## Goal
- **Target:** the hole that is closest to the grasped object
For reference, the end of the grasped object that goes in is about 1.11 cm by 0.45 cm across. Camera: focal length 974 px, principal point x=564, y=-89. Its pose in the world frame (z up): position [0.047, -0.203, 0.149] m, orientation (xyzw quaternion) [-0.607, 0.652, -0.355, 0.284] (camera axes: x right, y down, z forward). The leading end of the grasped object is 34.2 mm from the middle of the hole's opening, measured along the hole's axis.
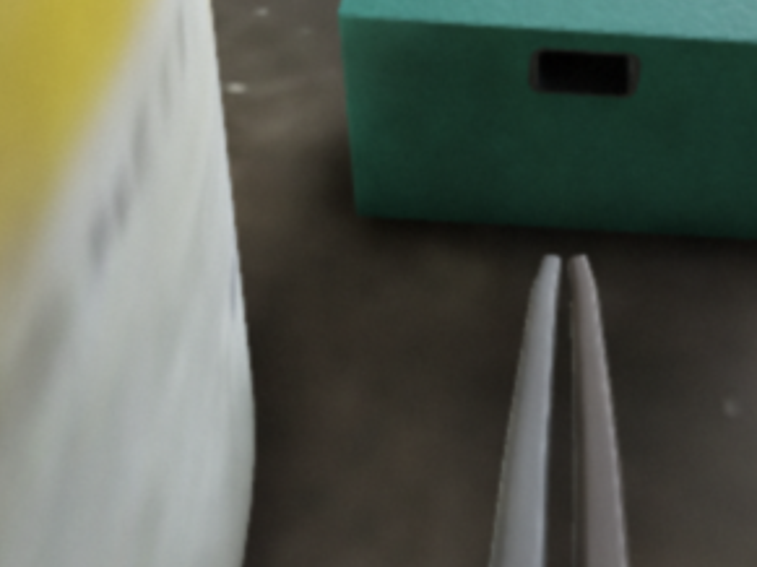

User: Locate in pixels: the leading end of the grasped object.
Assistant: x=565, y=259
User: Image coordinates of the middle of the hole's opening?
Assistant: x=584, y=73
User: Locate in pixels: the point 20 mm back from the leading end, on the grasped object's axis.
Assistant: x=563, y=419
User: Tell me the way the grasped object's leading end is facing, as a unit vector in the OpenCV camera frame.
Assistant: [0.01, -0.60, 0.80]
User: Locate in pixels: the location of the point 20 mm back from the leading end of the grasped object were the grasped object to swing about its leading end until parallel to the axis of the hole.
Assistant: x=561, y=417
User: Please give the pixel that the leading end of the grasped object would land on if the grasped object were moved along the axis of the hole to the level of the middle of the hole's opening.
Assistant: x=569, y=67
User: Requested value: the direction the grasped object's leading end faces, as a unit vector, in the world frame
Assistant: [0.99, -0.11, 0.02]
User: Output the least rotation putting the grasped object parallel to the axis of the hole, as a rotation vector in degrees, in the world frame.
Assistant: [0, 1, -1]
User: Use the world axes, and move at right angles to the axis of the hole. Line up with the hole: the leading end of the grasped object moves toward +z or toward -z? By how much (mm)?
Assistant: -z, 1 mm
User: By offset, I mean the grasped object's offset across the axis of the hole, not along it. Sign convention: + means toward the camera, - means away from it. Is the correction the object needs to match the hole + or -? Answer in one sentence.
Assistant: The correction is -.
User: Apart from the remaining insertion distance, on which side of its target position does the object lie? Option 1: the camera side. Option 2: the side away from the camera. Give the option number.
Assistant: 1
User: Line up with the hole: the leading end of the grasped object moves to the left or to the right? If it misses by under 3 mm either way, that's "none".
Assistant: none
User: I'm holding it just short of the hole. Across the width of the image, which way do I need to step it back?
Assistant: To the right.
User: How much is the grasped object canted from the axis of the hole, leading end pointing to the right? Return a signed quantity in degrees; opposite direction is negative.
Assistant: -1
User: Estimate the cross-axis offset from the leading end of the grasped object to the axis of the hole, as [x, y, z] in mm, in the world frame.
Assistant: [-0.3, -2.4, -1.2]
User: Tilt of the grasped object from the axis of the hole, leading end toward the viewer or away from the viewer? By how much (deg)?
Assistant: Toward, 1°
